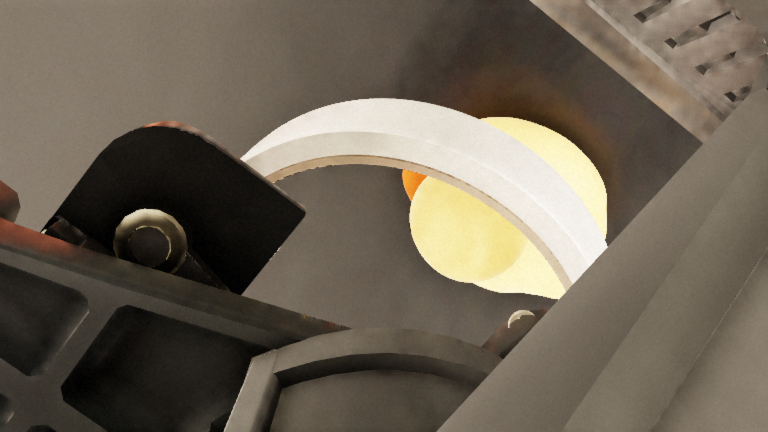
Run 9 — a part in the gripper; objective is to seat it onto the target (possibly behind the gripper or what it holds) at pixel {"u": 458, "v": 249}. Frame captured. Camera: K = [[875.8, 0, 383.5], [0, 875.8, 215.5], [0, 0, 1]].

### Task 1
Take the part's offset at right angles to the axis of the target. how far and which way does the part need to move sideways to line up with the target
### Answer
6.7 mm right
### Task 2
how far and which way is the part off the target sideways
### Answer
6.7 mm left
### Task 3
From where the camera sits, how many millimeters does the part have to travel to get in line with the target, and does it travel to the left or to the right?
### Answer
6.7 mm, to the right
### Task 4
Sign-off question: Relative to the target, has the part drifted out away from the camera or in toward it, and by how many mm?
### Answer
Out away from the camera, 8.9 mm
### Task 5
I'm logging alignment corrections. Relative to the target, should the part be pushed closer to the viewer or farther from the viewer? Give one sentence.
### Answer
It should be pushed closer to the viewer.
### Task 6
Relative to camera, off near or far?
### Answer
Far
